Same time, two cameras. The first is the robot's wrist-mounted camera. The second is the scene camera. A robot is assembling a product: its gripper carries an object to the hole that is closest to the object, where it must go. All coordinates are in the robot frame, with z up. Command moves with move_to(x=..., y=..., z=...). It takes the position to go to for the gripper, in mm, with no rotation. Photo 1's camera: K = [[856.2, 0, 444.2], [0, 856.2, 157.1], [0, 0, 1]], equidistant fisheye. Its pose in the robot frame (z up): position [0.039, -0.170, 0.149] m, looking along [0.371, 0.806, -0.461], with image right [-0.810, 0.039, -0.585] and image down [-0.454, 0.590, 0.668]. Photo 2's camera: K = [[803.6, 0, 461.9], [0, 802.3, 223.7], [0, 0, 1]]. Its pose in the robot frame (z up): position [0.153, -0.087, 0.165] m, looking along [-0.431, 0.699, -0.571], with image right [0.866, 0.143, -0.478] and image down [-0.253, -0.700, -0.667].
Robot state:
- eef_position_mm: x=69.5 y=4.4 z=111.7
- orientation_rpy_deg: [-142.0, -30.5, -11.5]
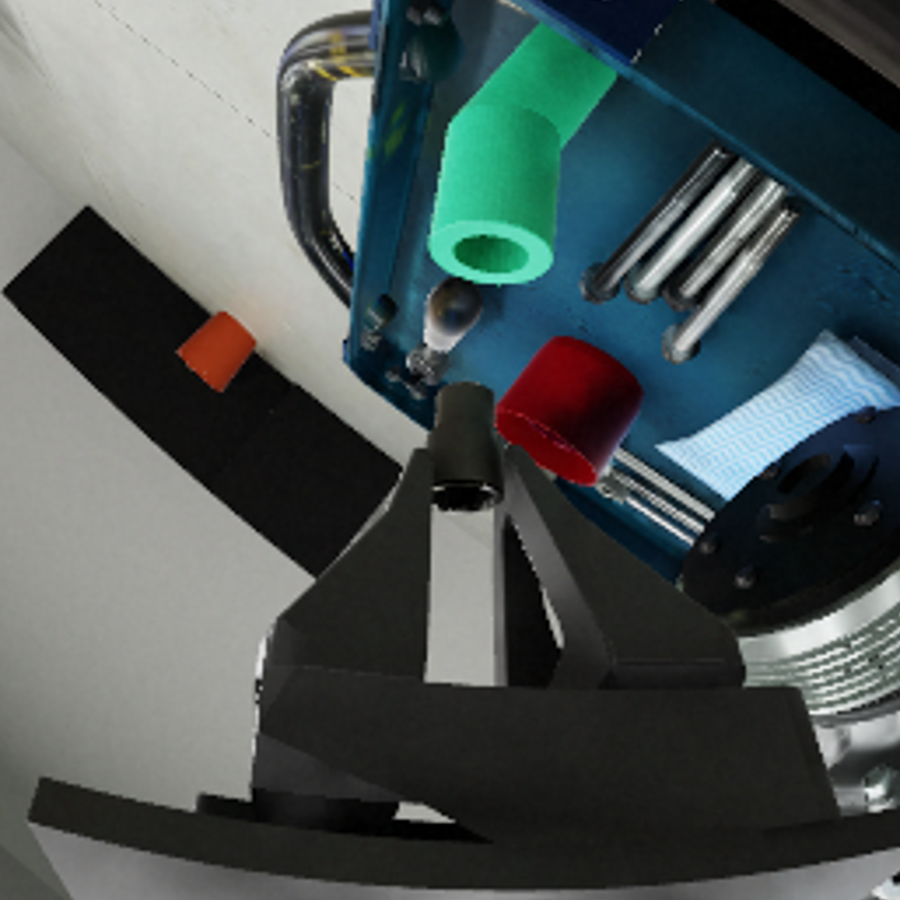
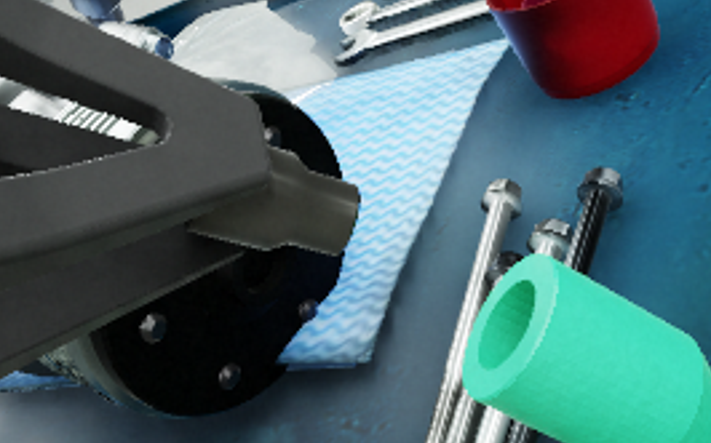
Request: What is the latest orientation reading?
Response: [-142.0, -30.5, -11.5]
